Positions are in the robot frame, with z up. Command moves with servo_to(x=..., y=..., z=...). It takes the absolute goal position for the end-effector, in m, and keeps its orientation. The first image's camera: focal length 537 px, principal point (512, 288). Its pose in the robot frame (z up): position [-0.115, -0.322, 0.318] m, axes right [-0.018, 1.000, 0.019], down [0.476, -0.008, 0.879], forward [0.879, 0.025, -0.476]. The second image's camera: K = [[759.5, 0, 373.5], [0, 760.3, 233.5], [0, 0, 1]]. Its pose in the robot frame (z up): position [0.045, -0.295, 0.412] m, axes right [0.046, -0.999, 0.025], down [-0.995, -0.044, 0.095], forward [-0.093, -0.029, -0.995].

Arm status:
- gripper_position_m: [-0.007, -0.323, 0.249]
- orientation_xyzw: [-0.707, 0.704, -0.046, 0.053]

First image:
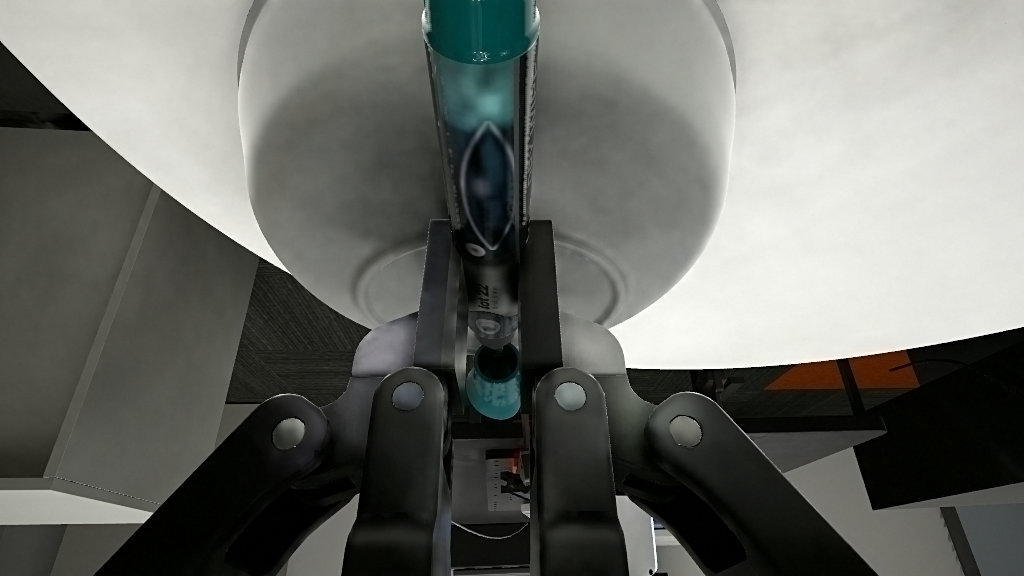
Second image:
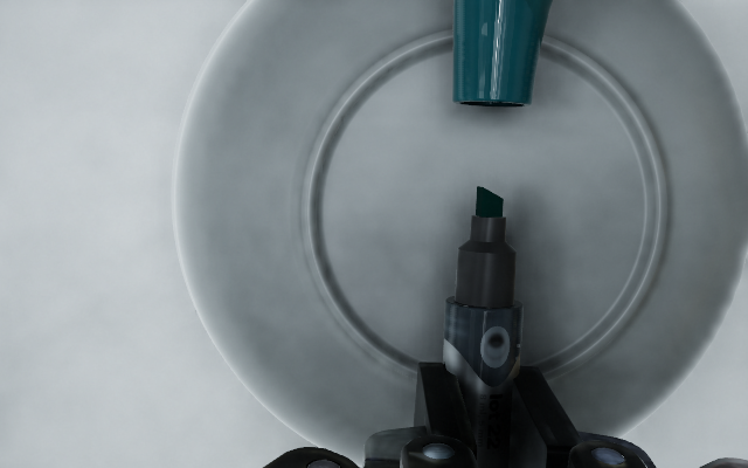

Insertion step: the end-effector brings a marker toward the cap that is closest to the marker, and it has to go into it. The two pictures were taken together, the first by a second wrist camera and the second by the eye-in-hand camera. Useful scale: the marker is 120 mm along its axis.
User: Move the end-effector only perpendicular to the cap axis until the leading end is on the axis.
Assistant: servo_to(x=-0.007, y=-0.323, z=0.247)
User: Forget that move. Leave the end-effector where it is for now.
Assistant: servo_to(x=-0.007, y=-0.323, z=0.249)
